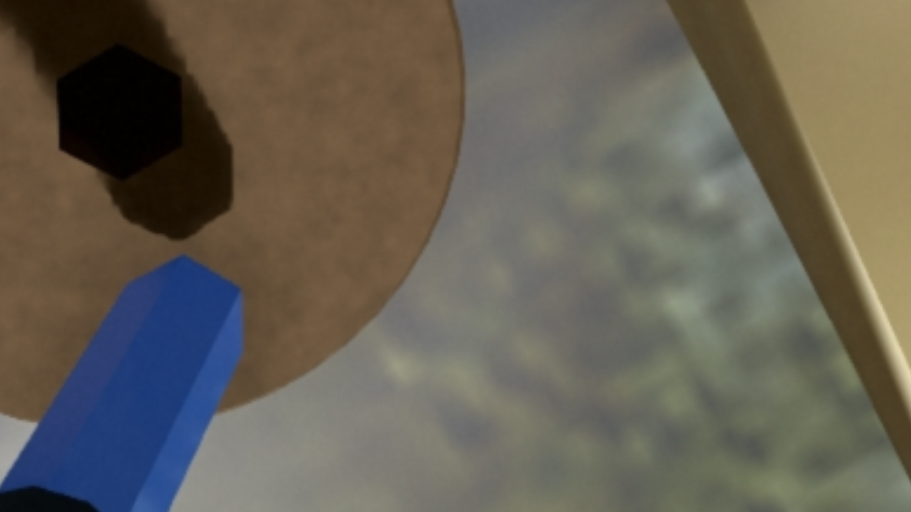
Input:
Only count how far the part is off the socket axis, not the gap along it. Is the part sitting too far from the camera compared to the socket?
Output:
Yes

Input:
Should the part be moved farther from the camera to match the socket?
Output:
No

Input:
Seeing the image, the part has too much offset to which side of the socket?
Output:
The right

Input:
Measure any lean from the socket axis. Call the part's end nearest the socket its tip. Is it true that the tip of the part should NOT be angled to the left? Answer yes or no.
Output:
no

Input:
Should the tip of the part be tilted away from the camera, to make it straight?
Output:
No

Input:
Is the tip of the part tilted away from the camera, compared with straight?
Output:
Yes
